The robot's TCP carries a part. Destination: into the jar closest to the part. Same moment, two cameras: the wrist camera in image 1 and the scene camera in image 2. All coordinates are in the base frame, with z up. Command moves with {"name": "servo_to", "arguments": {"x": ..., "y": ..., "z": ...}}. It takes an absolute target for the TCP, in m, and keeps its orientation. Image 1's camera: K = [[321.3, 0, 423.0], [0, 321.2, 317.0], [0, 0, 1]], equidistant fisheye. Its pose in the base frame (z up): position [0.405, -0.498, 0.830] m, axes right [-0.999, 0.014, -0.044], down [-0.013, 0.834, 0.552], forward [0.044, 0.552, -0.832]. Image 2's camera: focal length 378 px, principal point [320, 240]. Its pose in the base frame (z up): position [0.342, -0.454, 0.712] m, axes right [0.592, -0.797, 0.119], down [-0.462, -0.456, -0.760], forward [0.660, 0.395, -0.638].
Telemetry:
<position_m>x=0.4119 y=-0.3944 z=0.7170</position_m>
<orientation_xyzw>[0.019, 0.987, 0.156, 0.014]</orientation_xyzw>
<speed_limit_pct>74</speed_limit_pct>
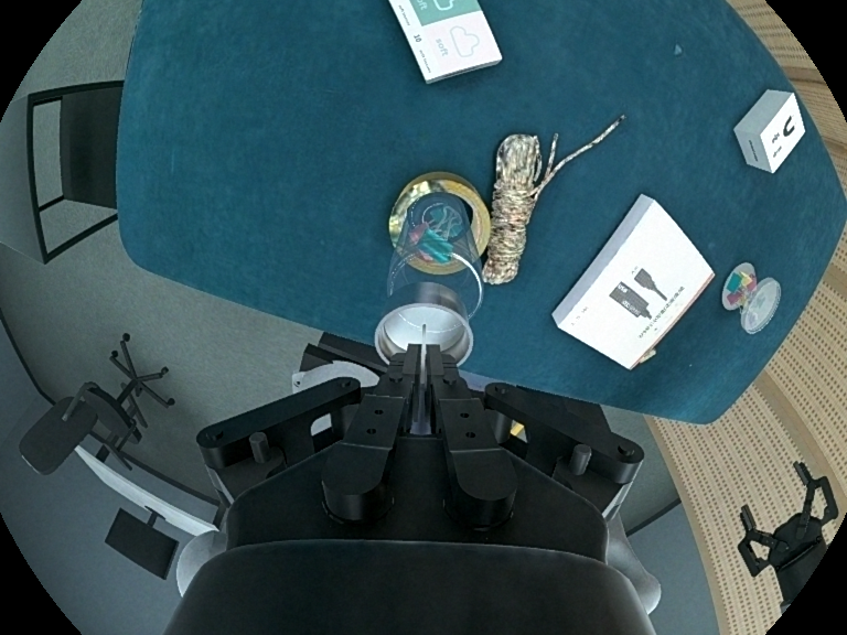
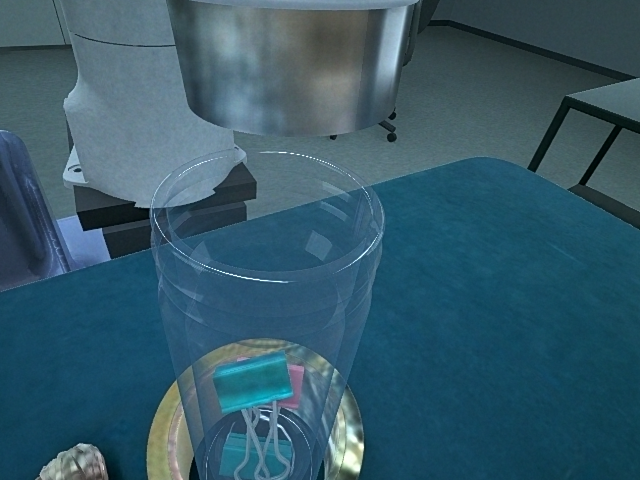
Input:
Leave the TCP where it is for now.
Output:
{"name": "servo_to", "arguments": {"x": 0.4119, "y": -0.3944, "z": 0.7170}}
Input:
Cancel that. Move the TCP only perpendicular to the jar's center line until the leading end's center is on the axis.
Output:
{"name": "servo_to", "arguments": {"x": 0.4062, "y": -0.3946, "z": 0.7170}}
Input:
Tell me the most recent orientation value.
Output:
[0.019, 0.987, 0.156, 0.014]
